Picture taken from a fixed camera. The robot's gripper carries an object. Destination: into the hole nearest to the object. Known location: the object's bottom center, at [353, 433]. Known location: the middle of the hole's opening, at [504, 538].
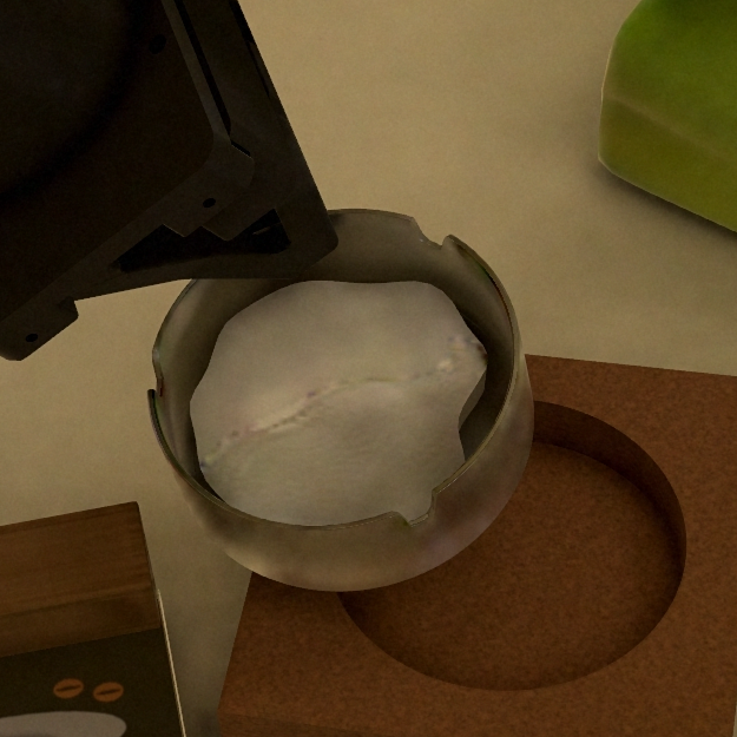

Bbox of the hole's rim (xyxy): [327, 399, 686, 689]
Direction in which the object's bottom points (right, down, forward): [0.22, 0.48, 0.85]
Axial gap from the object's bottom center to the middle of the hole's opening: 2.8 cm
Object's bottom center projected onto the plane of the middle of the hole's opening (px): [359, 506]
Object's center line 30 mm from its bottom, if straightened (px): [346, 348]

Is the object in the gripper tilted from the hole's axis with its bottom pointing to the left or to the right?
Right

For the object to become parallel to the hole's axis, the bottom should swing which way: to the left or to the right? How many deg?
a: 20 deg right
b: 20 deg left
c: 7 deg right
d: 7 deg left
d

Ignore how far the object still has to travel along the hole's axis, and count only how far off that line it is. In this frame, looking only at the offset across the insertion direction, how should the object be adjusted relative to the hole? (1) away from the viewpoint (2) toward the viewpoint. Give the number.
2

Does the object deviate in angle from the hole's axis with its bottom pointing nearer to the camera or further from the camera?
Further

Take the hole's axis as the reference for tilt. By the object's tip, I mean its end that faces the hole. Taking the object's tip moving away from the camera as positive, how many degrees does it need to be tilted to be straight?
-7°

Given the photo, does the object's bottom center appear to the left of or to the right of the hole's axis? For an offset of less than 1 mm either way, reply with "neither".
Left
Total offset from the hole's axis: 3.5 cm
